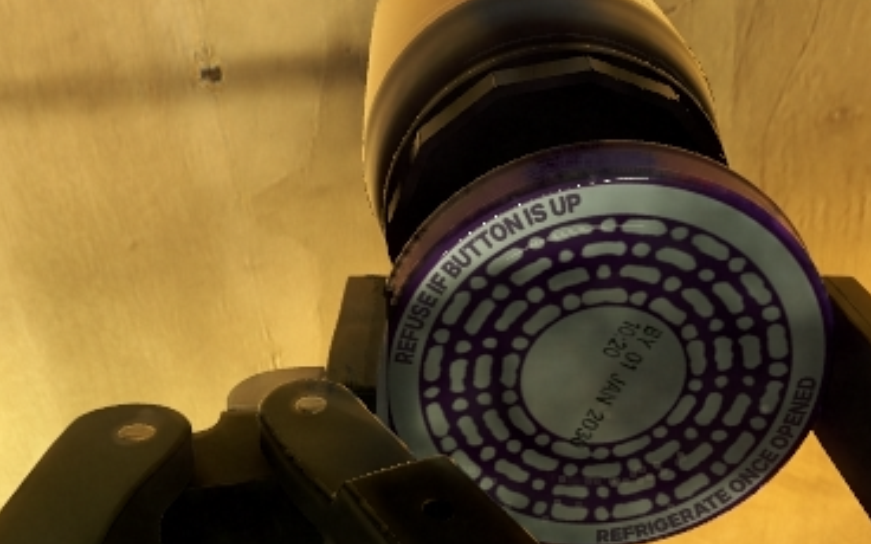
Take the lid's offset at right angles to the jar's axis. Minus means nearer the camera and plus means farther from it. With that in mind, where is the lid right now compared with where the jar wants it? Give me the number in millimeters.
+4.9 mm
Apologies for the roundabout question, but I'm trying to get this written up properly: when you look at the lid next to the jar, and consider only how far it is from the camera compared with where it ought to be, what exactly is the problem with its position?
It's too far from the camera
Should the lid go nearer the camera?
Yes
